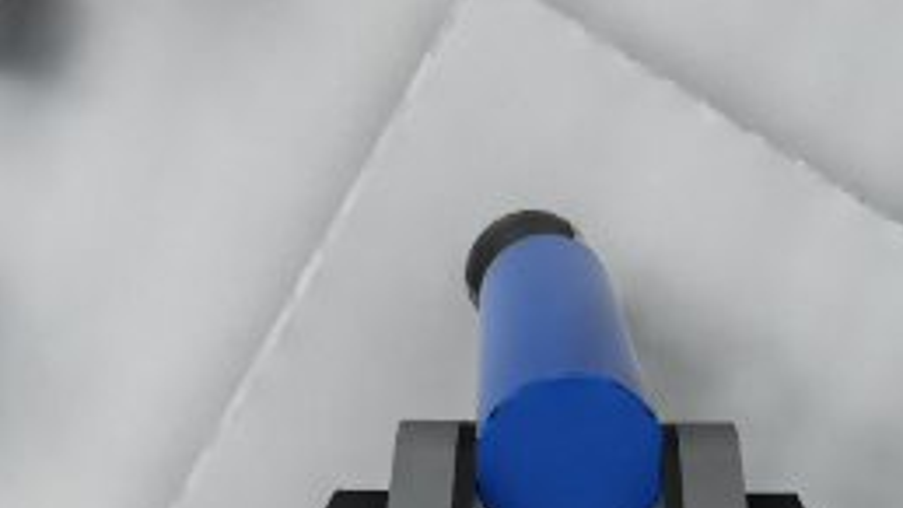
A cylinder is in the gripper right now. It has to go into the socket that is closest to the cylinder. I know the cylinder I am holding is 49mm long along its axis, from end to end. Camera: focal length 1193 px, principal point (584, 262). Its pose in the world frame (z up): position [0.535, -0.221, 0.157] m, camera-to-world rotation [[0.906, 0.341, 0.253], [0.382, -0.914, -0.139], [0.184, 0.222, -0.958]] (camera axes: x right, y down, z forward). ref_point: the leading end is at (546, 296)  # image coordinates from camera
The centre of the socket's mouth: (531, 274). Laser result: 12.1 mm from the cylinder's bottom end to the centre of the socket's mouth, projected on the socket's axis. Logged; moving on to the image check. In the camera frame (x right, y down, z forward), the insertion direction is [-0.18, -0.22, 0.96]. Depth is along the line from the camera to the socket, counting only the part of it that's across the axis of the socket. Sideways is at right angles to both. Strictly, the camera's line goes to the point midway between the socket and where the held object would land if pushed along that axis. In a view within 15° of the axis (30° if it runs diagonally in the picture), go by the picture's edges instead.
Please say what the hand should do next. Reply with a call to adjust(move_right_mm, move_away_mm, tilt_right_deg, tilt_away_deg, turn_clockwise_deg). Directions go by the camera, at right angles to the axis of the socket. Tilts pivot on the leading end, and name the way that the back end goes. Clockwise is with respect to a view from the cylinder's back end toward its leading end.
adjust(-0.1, -0.1, 6, 2, 0)
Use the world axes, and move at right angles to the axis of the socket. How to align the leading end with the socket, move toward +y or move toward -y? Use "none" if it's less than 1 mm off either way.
none
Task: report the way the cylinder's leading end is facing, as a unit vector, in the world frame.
[0.09, 0.07, -0.99]
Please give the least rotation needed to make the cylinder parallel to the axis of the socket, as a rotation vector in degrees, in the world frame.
[-4, 5, 0]
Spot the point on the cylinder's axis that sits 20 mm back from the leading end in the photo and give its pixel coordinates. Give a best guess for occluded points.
(554, 350)
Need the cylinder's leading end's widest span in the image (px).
132
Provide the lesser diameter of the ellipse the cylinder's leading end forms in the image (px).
126
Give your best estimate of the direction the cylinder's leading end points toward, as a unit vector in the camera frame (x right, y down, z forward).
[-0.07, -0.25, 0.96]
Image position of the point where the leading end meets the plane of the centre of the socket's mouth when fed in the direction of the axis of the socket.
(532, 274)
